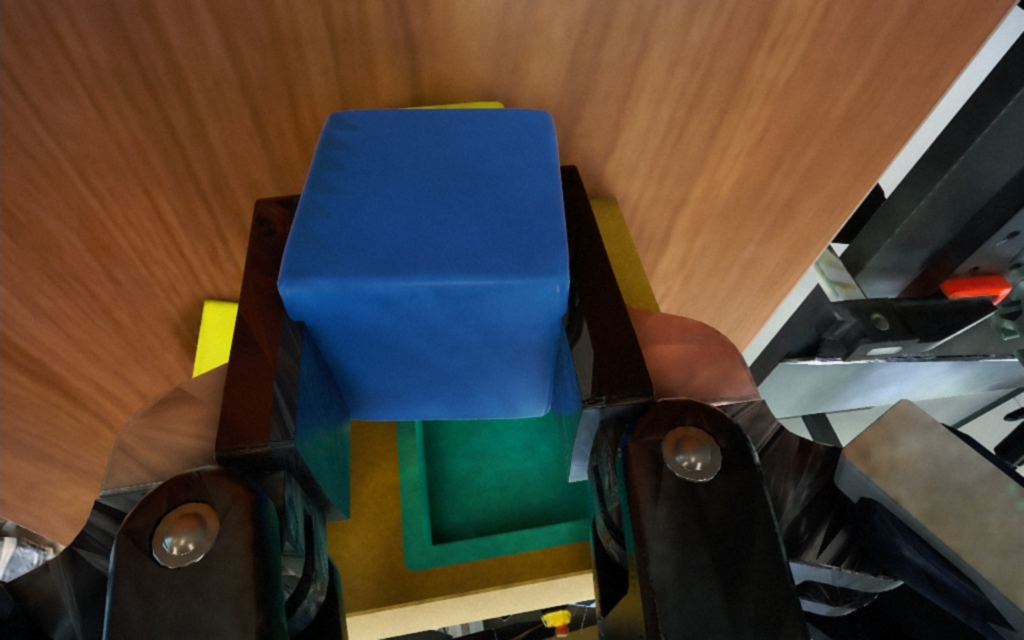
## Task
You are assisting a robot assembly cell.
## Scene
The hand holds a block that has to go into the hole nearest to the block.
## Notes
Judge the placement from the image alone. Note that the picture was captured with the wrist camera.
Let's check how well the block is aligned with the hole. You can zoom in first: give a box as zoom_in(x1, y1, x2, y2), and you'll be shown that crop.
zoom_in(180, 0, 800, 620)
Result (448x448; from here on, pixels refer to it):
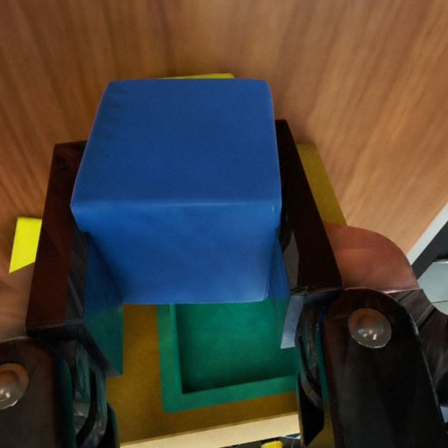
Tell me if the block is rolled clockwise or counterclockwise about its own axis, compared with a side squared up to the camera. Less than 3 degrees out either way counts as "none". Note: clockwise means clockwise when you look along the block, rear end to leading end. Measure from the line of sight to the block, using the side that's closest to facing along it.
clockwise
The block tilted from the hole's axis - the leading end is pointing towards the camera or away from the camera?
towards
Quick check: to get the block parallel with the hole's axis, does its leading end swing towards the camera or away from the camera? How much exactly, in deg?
away, 2 degrees
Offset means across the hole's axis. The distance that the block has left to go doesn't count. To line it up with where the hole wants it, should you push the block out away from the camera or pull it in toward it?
Pull in
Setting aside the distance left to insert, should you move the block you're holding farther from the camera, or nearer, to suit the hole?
Nearer
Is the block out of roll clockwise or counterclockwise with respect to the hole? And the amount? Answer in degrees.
clockwise, 9 degrees
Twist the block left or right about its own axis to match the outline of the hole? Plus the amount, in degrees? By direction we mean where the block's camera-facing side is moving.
right, 9 degrees
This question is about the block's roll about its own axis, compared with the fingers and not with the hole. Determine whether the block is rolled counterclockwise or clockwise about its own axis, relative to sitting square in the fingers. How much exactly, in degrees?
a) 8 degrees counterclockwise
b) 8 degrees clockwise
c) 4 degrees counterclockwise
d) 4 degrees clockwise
b
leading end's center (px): (196, 241)
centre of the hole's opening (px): (233, 319)
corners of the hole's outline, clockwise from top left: (167, 273), (279, 257), (309, 372), (176, 395)
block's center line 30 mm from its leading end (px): (180, 133)
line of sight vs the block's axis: 35 degrees
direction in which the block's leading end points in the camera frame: [0.00, 0.59, 0.81]
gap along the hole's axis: 3.46 cm
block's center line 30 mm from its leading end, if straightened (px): (181, 136)
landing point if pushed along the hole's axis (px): (206, 307)
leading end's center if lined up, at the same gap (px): (231, 255)
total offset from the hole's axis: 0.85 cm
